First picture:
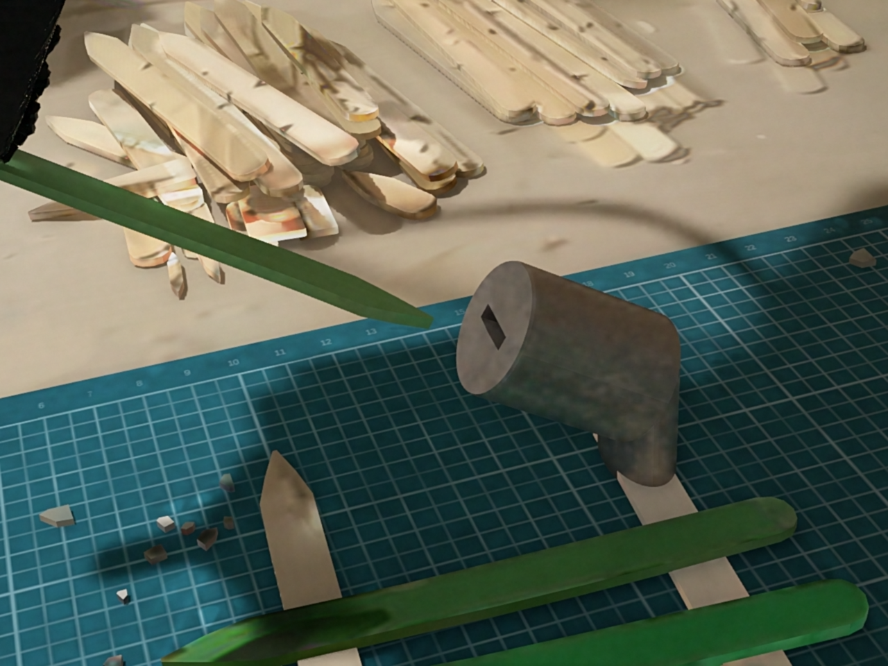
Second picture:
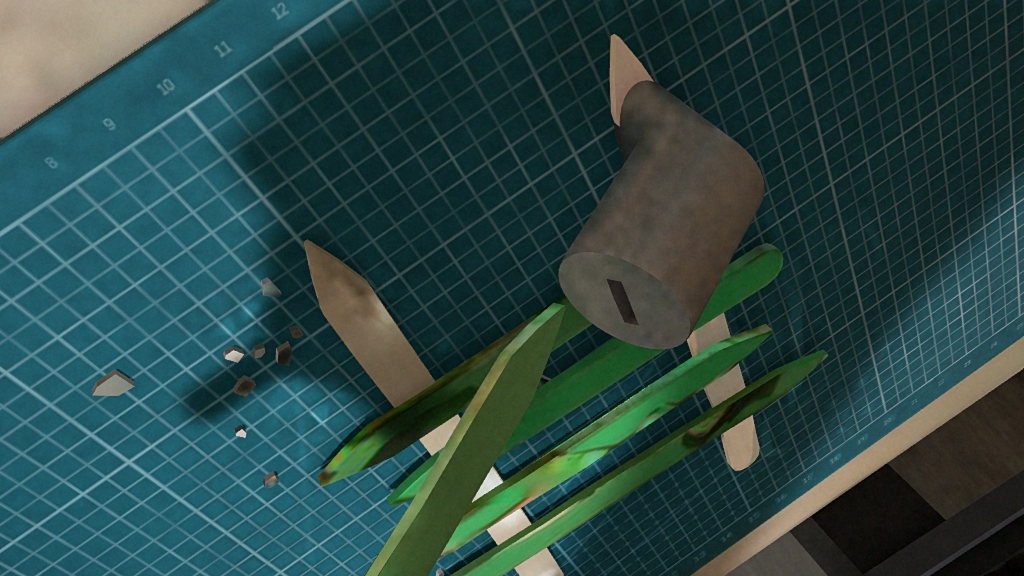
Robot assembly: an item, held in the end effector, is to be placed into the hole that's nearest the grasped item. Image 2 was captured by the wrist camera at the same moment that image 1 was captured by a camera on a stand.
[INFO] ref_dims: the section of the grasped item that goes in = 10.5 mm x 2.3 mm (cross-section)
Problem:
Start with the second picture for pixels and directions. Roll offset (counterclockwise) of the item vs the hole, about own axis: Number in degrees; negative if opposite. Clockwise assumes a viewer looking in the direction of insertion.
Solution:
0
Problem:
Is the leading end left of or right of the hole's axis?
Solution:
left
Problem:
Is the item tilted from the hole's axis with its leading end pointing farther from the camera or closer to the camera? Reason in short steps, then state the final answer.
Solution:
If it were straight, the item would be seen about 62° from end-on
It's seen about 60° from end-on
Its back end leans 62 - 60 = 2° closer to the camera, so its leading end points farther from the camera
Answer: farther
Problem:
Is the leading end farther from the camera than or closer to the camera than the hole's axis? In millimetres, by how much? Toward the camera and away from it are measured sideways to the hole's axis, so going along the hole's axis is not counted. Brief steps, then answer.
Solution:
The second picture: leading end at (559,305), hole at (622,302)
The first picture: leading end at (431,323), hole at (492,327)
Let g be the gap along the axis, d the offset away from the second picture's camera, and s the offset to the right in the second picture
s ≈ -8.3 mm
In the second picture it looks 5.4 mm out along the axis: 0.87 g + 0.5 d + 0.02 s = 5.4
In the first picture it looks 2.8 mm across the axis (down is positive): 0.85 d - 0.52 s = 2.8
Solving: g = 7.4 mm, d = -1.8 mm
Answer: closer, 1.8 mm
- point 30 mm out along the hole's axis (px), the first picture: (336,273)
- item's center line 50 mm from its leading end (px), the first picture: (162,223)
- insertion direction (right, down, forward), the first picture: [0.85, 0.29, 0.43]
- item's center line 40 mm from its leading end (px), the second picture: (426,518)
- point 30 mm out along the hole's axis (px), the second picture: (533,452)
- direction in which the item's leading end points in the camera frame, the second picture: [0.49, -0.73, 0.49]
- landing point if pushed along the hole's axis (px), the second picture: (581,271)
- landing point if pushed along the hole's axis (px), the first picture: (467,335)
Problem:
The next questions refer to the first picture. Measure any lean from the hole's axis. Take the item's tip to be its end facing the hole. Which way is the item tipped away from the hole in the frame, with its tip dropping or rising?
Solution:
dropping
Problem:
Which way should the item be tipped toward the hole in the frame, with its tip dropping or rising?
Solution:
rising
